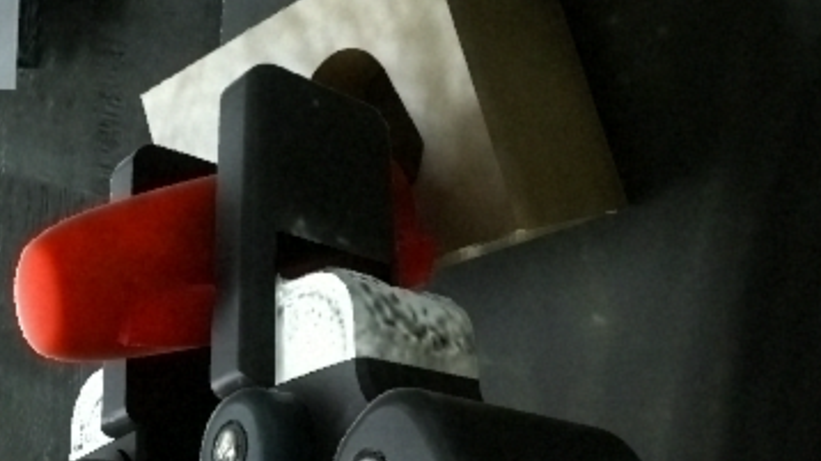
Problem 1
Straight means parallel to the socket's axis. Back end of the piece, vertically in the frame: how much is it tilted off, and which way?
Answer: 1.6°, down

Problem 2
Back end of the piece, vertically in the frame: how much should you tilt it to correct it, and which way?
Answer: 1.6°, up

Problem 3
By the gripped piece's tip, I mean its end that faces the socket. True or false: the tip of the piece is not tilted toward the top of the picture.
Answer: False

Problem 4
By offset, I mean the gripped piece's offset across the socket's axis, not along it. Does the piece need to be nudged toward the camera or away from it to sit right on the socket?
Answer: Away from it

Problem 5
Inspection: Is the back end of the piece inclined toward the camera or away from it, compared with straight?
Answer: The back end is inclined 5.2° away from the camera.

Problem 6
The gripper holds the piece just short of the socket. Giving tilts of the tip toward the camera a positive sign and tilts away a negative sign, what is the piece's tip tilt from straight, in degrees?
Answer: +5.2°

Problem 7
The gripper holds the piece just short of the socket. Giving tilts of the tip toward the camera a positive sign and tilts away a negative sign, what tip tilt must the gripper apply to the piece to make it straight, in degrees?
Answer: -5.2°

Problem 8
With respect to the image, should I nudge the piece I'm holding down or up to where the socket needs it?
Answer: up

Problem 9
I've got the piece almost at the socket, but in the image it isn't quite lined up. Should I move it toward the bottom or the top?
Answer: top

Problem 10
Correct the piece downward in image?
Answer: No
